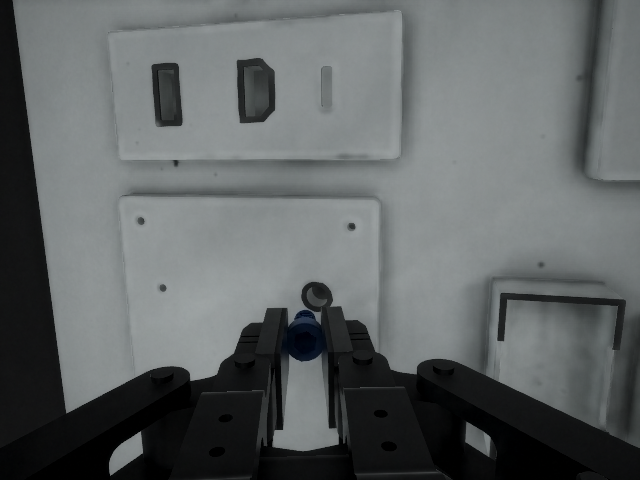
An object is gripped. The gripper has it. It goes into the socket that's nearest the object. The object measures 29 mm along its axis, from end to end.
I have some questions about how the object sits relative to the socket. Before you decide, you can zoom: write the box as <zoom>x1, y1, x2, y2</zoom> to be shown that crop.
<zoom>250, 270, 350, 370</zoom>
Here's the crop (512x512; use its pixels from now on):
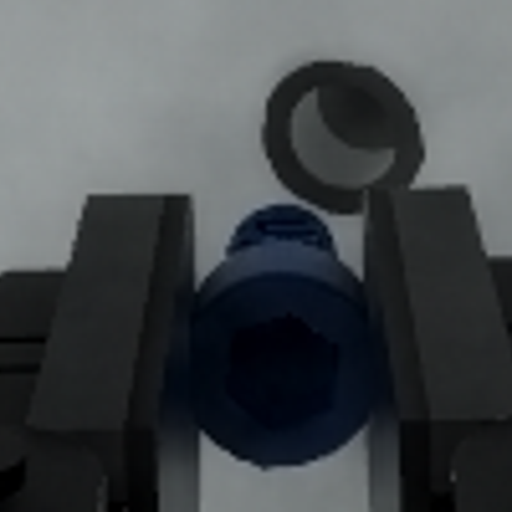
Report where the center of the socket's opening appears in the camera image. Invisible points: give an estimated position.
(341, 138)
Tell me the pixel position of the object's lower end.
(282, 255)
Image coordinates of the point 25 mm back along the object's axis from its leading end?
(280, 356)
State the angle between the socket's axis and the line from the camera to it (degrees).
23 degrees
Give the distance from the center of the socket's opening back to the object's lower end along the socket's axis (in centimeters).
1.14 cm
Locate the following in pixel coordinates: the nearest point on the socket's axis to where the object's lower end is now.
(306, 185)
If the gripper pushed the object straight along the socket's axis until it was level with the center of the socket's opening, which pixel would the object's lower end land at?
(317, 203)
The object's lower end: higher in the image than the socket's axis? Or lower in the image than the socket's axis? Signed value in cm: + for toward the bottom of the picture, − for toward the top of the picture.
0.56
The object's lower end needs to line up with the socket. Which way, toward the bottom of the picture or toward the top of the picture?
Up
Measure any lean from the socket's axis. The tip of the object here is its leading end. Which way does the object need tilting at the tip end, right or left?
Right
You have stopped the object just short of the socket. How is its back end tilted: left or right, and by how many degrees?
Right, 14°
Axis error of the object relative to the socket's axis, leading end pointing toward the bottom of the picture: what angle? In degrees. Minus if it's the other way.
7
